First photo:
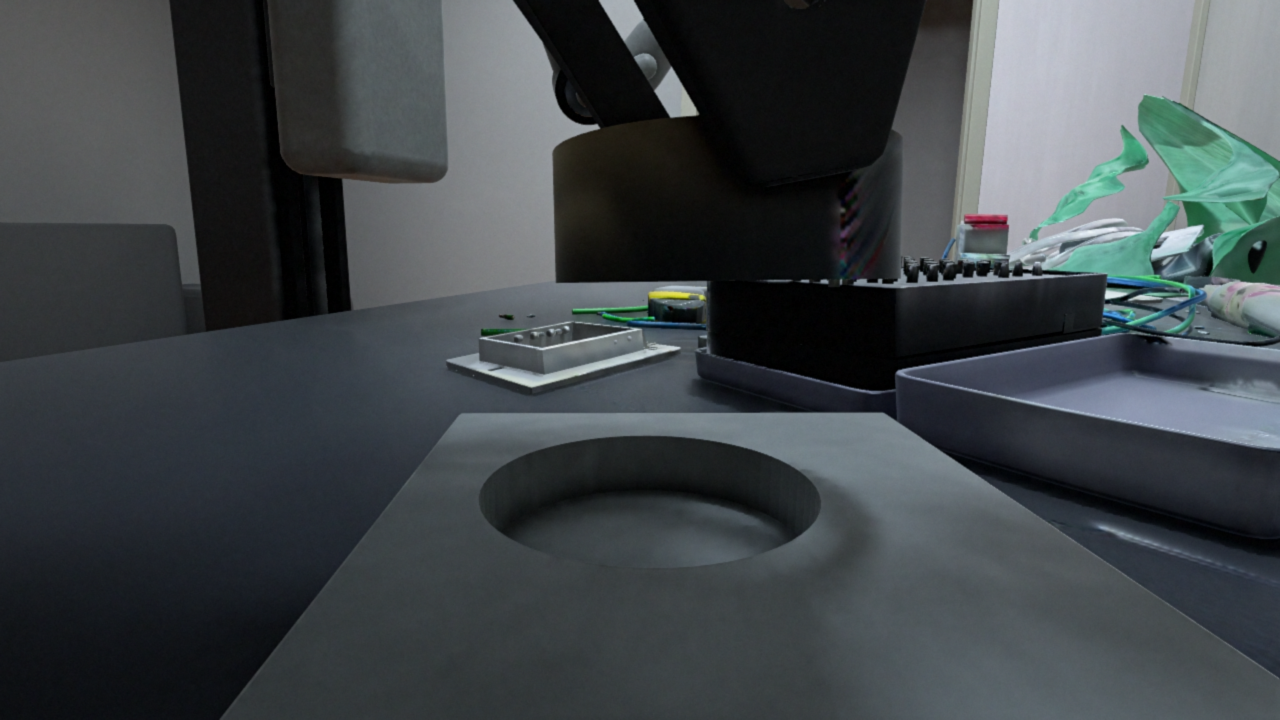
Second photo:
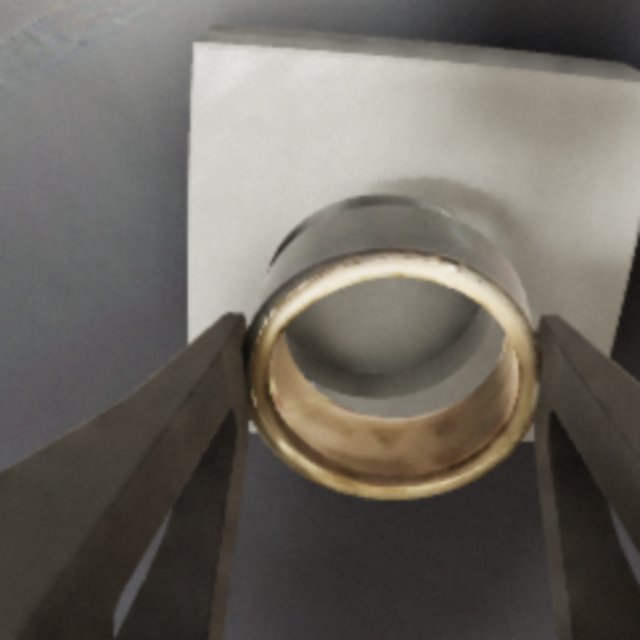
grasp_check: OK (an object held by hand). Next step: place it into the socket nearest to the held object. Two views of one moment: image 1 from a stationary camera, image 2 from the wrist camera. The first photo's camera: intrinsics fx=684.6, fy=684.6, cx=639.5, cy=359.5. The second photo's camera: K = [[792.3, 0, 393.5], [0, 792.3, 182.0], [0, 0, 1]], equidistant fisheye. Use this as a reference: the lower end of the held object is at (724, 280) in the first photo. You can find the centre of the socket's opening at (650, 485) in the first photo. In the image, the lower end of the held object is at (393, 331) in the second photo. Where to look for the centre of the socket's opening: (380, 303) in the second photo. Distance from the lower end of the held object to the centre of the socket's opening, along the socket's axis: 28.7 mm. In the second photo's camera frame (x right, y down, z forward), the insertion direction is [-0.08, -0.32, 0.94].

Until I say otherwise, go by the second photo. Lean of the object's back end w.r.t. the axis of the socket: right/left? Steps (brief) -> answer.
Leading end at (393, 331)
10 mm back along its center line: (393, 363)
If it were straight, that would be at (398, 362)
The difference has a component of 5.3 px left
At about 6.5 px/mm, that's 5.3 / 6.5 = 0.8 mm
Its back end leans asin(0.8 / 10) = 5° that way, so its leading end points right
So: left

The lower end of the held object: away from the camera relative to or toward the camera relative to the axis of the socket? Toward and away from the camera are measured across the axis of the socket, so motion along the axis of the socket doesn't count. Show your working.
The second photo: leading end at (393, 331), socket at (380, 303)
The first photo: leading end at (724, 280), socket at (650, 485)
Let g be the gap along the axis, d the offset away from the second photo's camera, and s the offset to the right in the second photo
s ≈ 1.5 mm
In the second photo it looks 4.9 mm out along the axis: 0.46 g + 0.89 d - 0.01 s = 4.9
In the first photo it looks 27.3 mm out along the axis: 0.93 g - 0.11 d - 0.35 s = 27.3
Solving: g = 28.8 mm, d = -9.4 mm
So: toward

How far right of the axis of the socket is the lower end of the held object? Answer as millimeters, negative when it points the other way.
1.5
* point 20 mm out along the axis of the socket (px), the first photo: (652, 345)
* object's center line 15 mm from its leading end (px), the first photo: (724, 166)
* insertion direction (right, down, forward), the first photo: [-0.01, 0.98, 0.19]
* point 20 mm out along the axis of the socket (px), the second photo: (387, 353)
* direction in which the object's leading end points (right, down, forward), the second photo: [0.00, -0.33, 0.94]
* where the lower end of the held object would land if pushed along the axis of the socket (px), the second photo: (381, 259)
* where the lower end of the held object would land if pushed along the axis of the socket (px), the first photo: (717, 483)

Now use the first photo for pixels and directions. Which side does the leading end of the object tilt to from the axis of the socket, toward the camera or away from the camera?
toward

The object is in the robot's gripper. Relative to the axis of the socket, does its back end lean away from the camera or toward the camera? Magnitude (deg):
away, 4 degrees
